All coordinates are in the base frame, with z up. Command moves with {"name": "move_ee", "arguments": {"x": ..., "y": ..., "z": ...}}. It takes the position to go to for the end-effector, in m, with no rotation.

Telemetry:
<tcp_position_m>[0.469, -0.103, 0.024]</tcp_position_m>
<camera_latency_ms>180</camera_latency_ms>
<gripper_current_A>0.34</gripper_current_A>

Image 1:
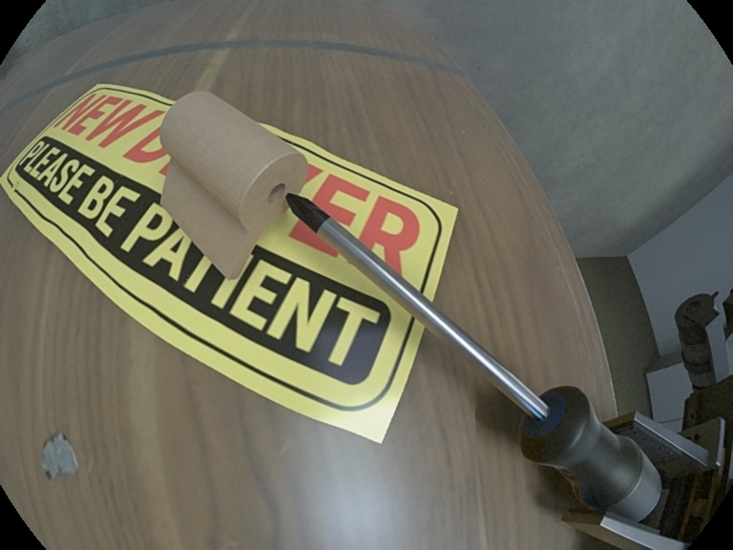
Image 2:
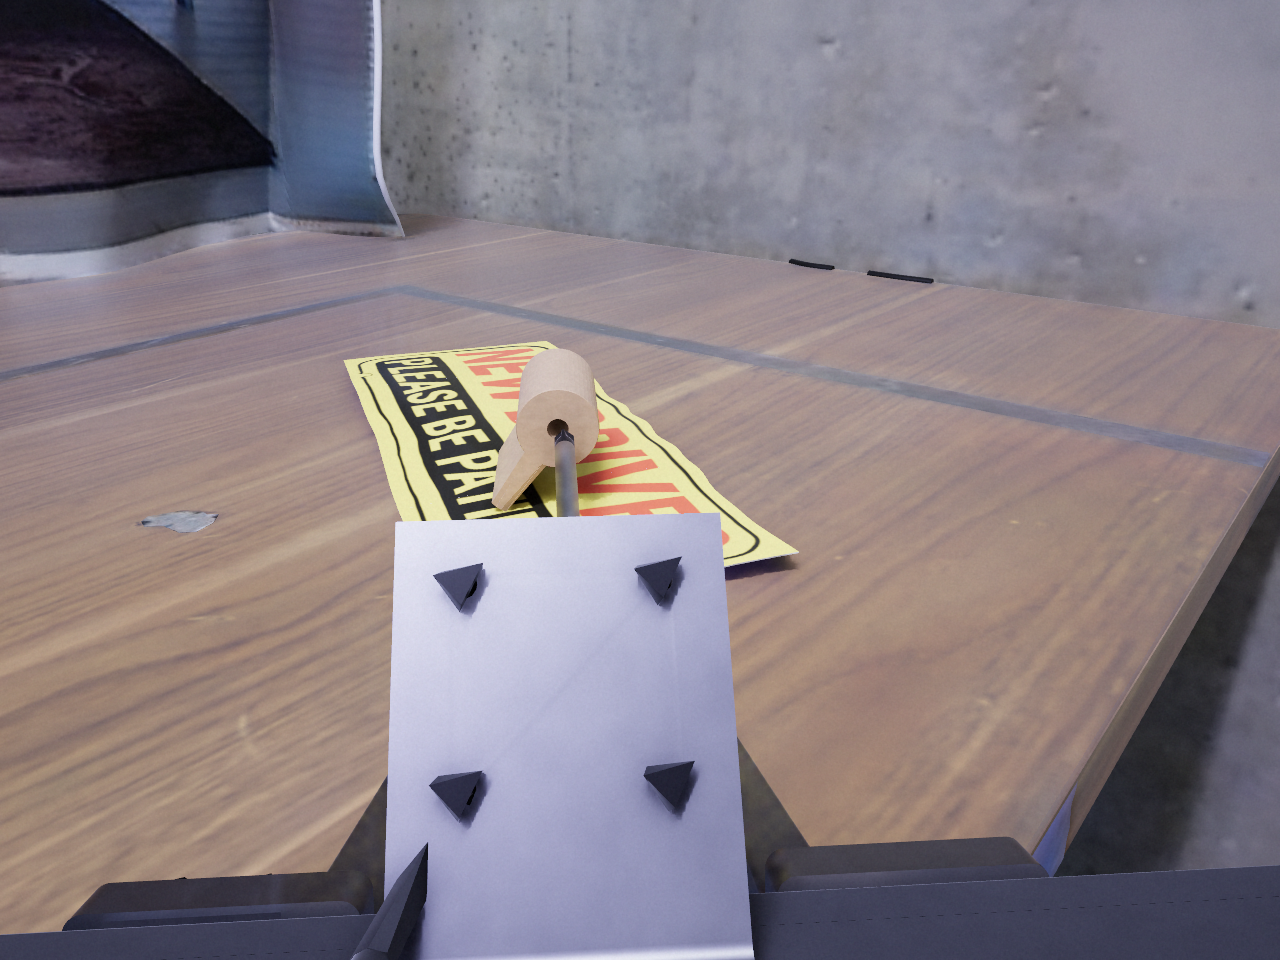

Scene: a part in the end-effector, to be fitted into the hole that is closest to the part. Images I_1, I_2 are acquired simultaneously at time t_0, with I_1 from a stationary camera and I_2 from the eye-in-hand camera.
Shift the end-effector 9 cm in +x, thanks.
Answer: {"name": "move_ee", "arguments": {"x": 0.559, "y": -0.103, "z": 0.024}}
